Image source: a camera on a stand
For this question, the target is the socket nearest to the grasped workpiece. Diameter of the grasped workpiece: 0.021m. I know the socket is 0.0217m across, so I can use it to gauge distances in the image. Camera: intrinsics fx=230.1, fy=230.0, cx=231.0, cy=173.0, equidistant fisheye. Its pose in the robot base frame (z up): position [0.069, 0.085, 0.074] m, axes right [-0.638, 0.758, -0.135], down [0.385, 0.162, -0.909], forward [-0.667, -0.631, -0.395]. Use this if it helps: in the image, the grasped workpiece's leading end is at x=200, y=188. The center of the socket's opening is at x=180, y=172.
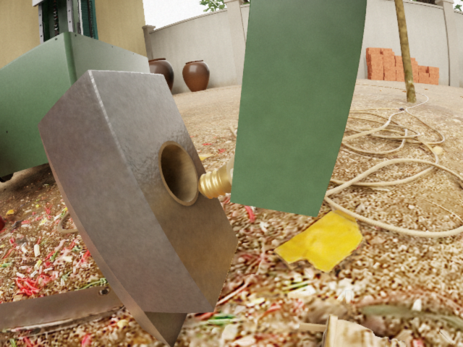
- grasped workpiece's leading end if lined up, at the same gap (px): x=191, y=168
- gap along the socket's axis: 4.8 mm
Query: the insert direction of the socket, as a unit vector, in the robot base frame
[0.47, -0.84, -0.29]
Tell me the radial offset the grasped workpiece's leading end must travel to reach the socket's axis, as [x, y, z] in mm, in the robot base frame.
[0.1, -2.5, 7.6]
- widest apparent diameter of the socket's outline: 61 px
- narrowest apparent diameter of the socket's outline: 31 px
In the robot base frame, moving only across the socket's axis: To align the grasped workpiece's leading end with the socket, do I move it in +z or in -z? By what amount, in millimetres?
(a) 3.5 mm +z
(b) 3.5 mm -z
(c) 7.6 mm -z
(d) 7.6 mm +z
d
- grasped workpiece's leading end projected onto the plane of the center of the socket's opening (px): x=189, y=192
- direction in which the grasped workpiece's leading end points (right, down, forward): [-0.88, 0.31, 0.35]
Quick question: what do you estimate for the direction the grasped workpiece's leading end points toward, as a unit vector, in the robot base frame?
[0.45, -0.84, -0.30]
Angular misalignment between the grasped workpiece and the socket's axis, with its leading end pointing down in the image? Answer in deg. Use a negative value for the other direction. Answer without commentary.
1
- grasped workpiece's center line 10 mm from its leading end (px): x=225, y=180
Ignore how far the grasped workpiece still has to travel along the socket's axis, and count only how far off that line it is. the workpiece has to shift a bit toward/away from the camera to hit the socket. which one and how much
toward, 1.3 mm
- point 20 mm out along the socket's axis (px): x=230, y=153
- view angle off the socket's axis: 59 deg
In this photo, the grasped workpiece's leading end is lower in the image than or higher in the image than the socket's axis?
lower
